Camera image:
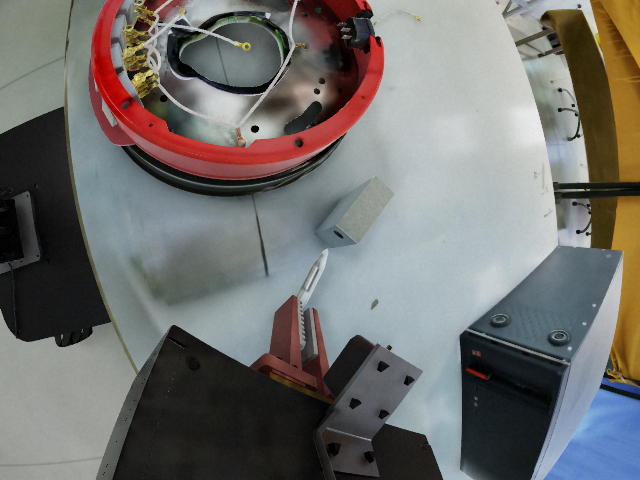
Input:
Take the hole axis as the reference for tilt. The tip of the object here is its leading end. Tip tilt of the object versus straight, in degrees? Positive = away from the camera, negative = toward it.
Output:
+12°

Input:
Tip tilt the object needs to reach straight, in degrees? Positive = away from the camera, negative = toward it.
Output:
-12°

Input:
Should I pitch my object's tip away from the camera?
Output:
No.

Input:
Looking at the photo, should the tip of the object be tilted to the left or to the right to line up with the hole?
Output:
To the right.

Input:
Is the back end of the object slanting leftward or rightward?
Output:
It slants rightward.
